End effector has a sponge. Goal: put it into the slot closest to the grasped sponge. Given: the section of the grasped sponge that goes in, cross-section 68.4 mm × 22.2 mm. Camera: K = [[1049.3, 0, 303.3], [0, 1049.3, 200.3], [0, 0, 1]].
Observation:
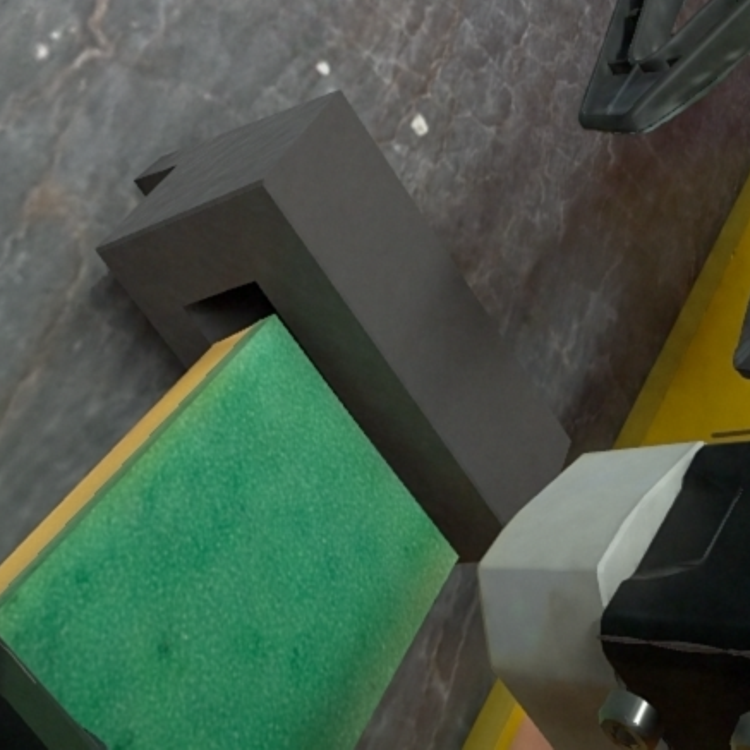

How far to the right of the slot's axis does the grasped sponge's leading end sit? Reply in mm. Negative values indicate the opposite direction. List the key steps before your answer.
Leading end at (336, 446), slot at (305, 412)
Gap along the axis ≈ 4.7 mm
Pushed straight in, it lands at (344, 431)
Its miss has a component of 44.0 px to the right
Scale that way ≈ 4.45 px/mm
Offset = 44.0 / 4.45 = 9.9 mm
So: 9.9
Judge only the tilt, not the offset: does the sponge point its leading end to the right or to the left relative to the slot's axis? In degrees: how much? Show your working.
Leading end at (336, 446)
50 mm back along its center line: (208, 621)
If it were straight, that would be at (228, 636)
The difference has a component of 24.5 px to the left
At about 5.37 px/mm, that's 24.5 / 5.37 = 4.6 mm
Its rear end leans asin(4.6 / 50) = 5° that way, so its leading end points to the right
So: Right, 5°
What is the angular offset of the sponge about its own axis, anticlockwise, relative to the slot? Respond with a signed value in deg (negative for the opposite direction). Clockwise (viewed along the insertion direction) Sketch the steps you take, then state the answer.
Across its leading end, its midline runs from (244, 327) to (424, 562)
Matched to the slot, that would run from (256, 322) to (411, 563)
So it's rolled about 7° anticlockwise
So: 7
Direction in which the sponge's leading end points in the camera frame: [0.50, -0.49, 0.71]
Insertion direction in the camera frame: [0.43, -0.55, 0.72]
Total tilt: 5°
